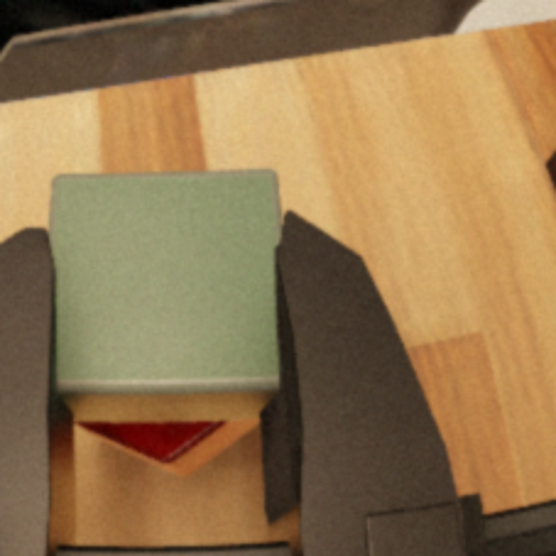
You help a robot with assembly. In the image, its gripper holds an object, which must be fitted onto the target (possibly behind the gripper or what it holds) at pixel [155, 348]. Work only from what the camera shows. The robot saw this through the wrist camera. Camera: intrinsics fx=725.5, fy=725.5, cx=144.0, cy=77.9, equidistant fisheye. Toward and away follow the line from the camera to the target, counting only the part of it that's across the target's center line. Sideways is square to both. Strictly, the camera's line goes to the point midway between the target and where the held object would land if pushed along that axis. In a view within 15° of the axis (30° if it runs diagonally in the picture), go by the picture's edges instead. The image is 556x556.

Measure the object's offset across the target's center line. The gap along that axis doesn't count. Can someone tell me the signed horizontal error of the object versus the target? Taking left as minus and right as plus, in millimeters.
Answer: +3 mm
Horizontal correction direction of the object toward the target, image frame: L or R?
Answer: L
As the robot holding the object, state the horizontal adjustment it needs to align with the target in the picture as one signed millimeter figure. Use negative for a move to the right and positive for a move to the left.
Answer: +3 mm
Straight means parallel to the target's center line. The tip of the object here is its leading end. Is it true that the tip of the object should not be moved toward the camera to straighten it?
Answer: No
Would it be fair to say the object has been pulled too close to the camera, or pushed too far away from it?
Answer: pulled
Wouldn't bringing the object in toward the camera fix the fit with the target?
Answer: No
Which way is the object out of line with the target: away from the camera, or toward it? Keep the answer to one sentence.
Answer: It is out of line toward the camera.
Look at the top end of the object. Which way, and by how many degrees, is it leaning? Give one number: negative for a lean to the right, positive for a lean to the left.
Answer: -4°
